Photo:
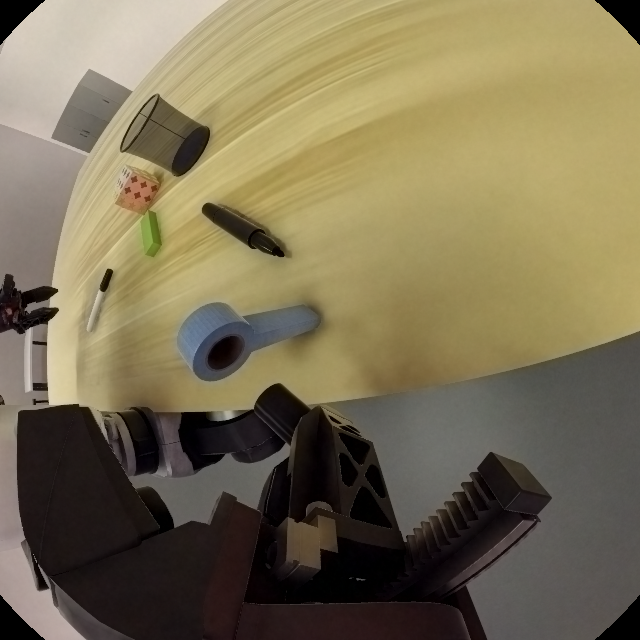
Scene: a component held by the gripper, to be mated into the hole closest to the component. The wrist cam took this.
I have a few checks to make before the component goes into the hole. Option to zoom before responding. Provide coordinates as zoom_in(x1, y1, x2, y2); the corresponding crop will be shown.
zoom_in(130, 320, 280, 470)
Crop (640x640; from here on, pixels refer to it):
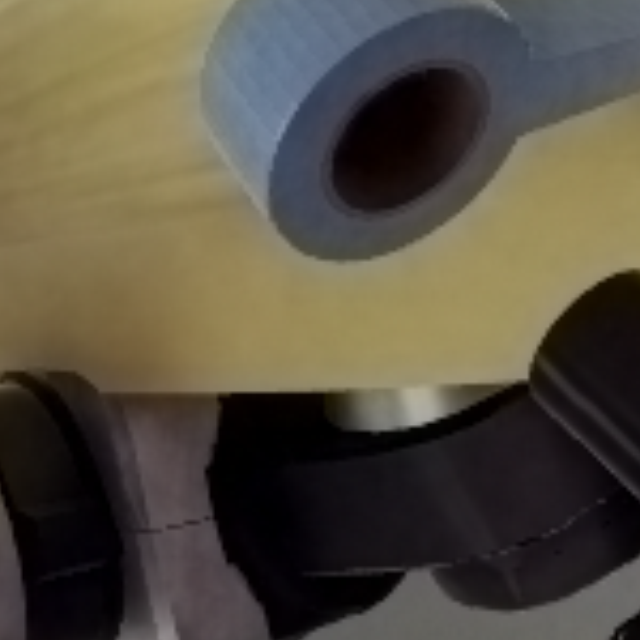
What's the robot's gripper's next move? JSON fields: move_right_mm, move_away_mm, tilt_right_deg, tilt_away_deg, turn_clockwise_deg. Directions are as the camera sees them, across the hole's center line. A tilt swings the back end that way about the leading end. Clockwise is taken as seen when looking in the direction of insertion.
{"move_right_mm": -0.6, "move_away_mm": -1.7, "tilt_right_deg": -3, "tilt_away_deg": 0, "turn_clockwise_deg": 0}
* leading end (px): (591, 334)
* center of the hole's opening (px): (407, 141)
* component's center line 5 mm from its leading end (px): (623, 363)
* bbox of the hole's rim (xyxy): [331, 67, 480, 211]
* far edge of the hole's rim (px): (442, 180)
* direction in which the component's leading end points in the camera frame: [-0.74, -0.50, 0.45]
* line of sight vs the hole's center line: 53°
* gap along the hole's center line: 33.8 mm
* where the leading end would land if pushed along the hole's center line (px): (417, 144)
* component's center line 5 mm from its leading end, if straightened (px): (621, 365)
